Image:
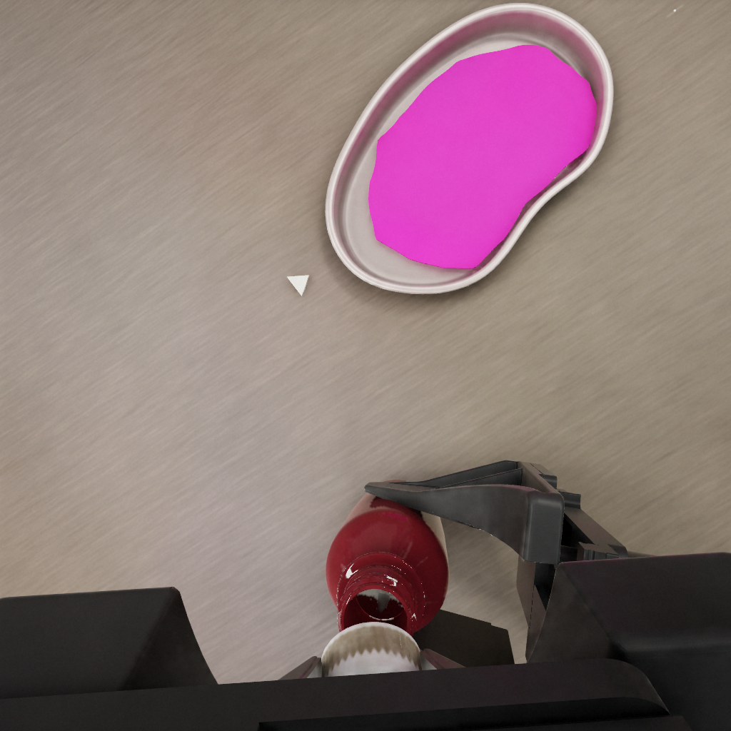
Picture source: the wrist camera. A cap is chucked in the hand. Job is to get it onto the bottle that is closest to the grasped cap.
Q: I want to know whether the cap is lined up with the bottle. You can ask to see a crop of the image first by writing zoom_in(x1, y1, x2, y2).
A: zoom_in(310, 530, 510, 730)
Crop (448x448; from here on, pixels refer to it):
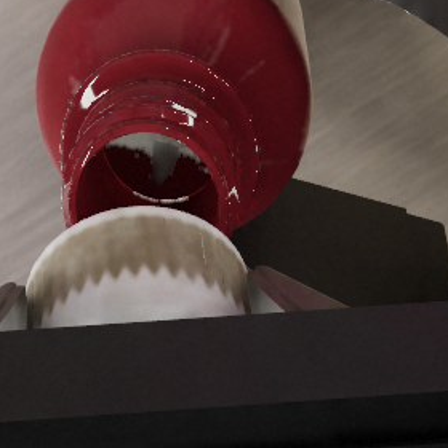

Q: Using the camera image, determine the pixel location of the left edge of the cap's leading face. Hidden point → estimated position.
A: (24, 288)

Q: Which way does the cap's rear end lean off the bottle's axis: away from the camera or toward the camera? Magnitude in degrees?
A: Away, 17°

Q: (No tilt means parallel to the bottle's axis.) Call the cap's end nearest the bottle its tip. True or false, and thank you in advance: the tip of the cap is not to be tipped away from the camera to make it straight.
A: False

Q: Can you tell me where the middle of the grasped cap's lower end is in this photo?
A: (137, 298)

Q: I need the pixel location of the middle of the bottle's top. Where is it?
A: (147, 206)

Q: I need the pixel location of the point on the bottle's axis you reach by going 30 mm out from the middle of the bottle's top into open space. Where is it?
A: (123, 315)

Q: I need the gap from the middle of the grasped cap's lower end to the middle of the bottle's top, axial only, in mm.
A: 17 mm

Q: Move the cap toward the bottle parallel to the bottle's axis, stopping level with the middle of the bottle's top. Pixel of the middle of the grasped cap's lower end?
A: (150, 237)

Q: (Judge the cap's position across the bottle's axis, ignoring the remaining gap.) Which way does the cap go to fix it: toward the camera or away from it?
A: Toward the camera, 4 mm.

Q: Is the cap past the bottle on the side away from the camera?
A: Yes
